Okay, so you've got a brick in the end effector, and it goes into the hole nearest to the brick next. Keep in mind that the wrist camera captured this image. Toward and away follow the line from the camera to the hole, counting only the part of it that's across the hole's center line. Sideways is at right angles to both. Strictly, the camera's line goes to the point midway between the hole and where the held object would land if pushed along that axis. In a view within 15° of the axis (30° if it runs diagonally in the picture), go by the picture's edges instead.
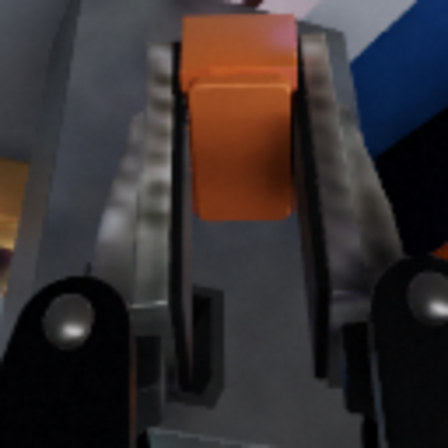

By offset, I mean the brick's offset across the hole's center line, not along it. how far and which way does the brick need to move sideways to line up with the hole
1.0 mm left
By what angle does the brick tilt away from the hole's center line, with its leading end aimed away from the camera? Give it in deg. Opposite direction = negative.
13
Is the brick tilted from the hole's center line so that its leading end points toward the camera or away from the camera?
Away
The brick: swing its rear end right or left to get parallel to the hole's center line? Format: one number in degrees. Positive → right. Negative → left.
19
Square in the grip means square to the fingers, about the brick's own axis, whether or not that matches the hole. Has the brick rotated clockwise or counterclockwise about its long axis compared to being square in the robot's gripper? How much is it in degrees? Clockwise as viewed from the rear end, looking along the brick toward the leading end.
Clockwise, 2°
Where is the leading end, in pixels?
[243, 190]
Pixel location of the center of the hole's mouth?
[153, 334]
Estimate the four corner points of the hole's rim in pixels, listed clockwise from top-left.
[98, 275], [211, 297], [212, 396], [88, 375]
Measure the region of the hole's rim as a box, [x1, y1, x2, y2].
[88, 275, 212, 396]
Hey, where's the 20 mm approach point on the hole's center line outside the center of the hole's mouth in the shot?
[194, 263]
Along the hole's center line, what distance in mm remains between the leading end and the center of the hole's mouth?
36.9 mm
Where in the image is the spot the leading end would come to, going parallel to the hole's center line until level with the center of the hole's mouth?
[164, 327]
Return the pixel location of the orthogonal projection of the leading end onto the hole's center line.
[232, 197]
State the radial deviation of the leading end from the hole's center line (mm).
2.5 mm
